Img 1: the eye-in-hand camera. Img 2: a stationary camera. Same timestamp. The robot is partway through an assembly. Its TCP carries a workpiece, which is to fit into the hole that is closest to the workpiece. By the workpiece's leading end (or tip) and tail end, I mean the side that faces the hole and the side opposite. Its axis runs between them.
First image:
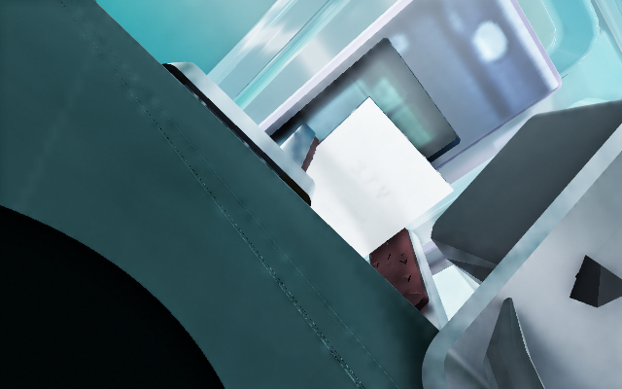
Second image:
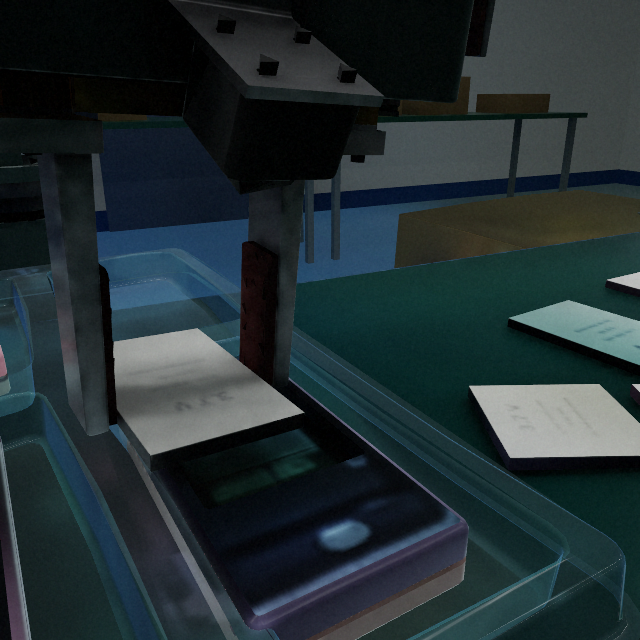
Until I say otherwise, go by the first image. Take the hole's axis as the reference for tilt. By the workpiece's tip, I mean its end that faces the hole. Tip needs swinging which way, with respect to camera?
Toward the camera.
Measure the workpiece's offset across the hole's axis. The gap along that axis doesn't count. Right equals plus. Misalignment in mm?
-0.9 mm
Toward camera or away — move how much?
16.8 mm toward the camera.
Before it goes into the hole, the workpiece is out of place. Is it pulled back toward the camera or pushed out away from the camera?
Pushed out
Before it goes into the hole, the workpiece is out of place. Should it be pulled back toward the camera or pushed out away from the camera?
Pulled back
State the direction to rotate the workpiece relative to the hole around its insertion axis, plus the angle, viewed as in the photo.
clockwise, 4.4°
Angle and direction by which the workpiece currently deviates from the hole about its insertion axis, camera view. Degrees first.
4.4° counterclockwise
